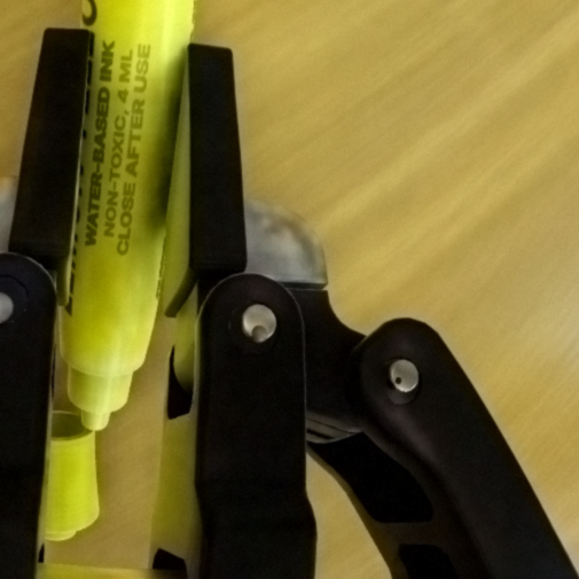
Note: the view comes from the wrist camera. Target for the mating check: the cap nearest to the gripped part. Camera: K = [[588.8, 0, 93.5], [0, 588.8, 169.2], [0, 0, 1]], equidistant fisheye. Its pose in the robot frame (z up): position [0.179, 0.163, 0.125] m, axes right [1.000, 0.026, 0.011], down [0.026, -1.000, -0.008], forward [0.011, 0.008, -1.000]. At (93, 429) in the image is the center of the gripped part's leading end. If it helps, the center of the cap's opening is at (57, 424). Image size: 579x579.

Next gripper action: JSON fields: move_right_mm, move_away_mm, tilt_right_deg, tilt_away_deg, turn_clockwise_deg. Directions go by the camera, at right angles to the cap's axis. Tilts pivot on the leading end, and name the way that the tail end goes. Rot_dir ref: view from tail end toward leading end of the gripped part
{"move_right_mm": -7.5, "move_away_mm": 3.4, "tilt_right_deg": -3, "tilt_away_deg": 15, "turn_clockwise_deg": 0}
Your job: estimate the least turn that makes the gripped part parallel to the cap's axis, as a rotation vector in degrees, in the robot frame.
[-15, 0, 3]
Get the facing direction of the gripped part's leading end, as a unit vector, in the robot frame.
[-0.06, -0.96, -0.27]
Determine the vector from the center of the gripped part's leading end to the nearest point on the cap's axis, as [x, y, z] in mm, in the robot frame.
[-7.5, 0.0, -3.3]
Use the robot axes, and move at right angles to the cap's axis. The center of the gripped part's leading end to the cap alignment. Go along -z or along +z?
-z
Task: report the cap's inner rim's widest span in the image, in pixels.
61 px
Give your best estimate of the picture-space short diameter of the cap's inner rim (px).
24 px
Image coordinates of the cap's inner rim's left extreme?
(26, 423)
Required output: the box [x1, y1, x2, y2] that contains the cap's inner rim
[26, 413, 87, 437]
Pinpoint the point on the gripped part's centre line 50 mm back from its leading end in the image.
(119, 197)
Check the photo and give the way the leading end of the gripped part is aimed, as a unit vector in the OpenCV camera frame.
[-0.09, 0.96, 0.26]
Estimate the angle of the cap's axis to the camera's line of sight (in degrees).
66°
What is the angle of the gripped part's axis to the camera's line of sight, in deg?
50°
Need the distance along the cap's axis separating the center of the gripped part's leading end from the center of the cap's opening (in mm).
1 mm
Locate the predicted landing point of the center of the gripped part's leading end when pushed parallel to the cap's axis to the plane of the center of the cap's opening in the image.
(93, 432)
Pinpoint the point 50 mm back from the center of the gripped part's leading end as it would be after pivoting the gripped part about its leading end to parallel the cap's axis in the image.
(100, 184)
